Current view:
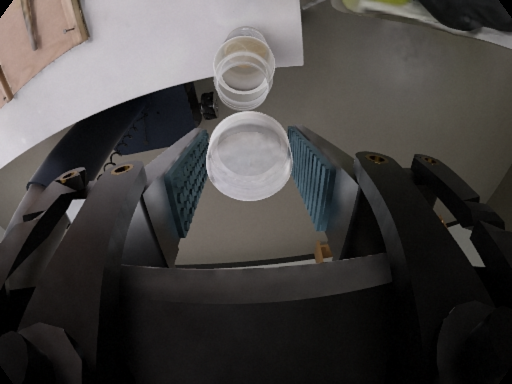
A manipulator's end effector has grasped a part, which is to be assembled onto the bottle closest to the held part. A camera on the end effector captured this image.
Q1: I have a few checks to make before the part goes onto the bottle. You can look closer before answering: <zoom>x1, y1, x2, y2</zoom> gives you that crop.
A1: <zoom>160, 10, 350, 200</zoom>
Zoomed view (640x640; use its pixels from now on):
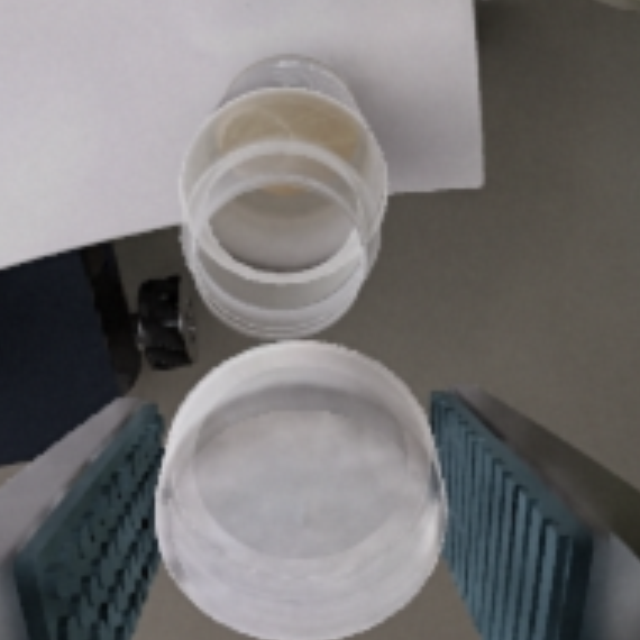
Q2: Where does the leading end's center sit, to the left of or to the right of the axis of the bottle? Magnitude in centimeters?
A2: 0.4 cm right
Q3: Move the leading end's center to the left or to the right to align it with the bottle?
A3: Left
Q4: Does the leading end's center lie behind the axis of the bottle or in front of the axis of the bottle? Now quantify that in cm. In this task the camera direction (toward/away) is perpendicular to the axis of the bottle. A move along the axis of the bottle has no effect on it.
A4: 1.9 cm behind
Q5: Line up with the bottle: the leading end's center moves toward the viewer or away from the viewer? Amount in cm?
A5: 1.9 cm toward
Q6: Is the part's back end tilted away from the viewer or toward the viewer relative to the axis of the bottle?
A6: Toward
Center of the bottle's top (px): [278, 260]
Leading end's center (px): [300, 468]
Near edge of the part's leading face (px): [301, 338]
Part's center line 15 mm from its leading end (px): [300, 513]
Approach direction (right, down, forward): [-0.04, -0.75, 0.66]
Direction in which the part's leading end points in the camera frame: [-0.03, -0.59, 0.80]
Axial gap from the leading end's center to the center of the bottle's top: 4.2 cm
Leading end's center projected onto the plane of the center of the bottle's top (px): [297, 347]
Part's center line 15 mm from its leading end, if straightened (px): [302, 531]
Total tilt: 12 deg
